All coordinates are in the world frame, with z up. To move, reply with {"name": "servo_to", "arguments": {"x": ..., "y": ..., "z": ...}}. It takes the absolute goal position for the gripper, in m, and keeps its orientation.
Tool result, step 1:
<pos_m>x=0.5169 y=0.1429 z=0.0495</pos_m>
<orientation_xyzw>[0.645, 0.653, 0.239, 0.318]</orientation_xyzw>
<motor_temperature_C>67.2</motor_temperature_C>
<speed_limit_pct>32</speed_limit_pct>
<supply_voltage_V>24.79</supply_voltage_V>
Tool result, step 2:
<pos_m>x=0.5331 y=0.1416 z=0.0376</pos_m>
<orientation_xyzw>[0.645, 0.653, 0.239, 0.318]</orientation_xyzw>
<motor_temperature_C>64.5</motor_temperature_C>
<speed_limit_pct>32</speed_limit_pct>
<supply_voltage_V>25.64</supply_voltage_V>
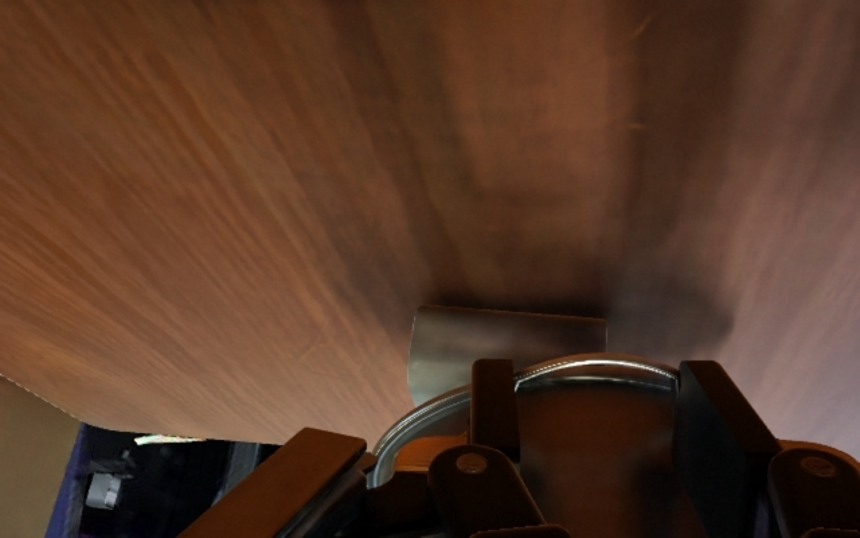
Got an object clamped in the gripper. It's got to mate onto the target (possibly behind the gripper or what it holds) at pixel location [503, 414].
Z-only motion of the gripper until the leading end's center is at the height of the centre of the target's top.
{"name": "servo_to", "arguments": {"x": 0.5331, "y": 0.1416, "z": 0.0233}}
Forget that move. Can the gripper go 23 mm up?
{"name": "servo_to", "arguments": {"x": 0.5331, "y": 0.1416, "z": 0.0606}}
